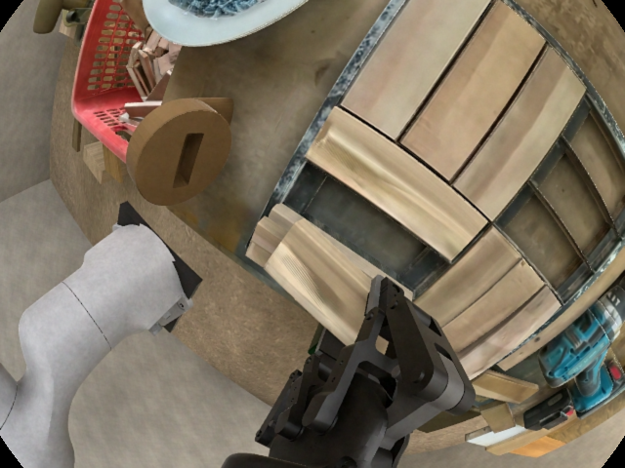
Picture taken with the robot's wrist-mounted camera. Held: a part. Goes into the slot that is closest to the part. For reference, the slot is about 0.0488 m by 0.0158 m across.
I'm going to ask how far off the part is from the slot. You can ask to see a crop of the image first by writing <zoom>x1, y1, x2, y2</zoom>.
<zoom>120, 100, 440, 420</zoom>
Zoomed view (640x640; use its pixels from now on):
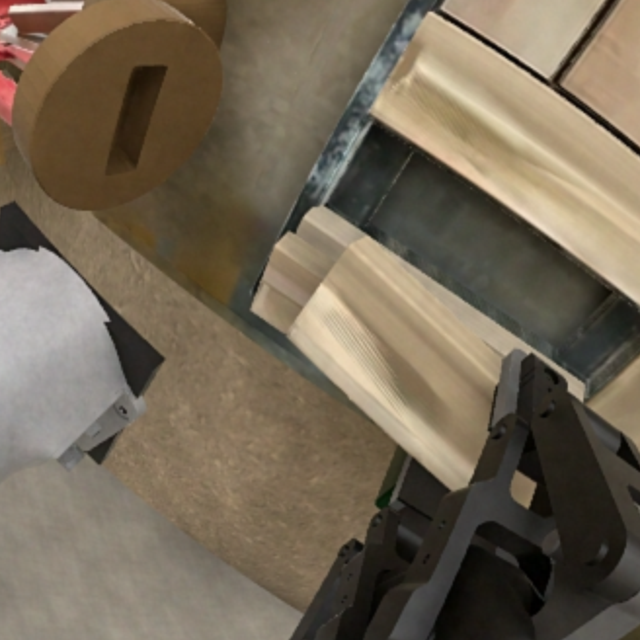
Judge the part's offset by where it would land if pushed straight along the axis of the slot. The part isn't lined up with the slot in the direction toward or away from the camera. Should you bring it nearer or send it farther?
Nearer
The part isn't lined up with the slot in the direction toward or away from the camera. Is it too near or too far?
Too far
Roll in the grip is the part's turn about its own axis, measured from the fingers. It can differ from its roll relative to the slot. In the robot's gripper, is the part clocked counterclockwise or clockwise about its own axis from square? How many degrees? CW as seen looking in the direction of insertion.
Clockwise, 2°
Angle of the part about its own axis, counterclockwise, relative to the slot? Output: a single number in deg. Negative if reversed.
-4
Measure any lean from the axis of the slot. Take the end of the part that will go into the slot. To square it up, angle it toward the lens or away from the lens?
Away from the lens
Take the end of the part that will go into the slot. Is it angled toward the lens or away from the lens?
Toward the lens
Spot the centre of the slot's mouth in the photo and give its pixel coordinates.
[133, 122]
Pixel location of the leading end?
[324, 287]
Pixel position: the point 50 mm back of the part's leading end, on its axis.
[429, 386]
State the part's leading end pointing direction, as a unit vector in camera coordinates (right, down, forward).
[-0.72, -0.67, 0.15]
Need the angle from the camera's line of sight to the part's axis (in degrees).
78°
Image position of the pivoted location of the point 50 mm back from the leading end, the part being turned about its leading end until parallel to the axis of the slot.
[429, 387]
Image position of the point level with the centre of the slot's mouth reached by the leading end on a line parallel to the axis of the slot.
[176, 137]
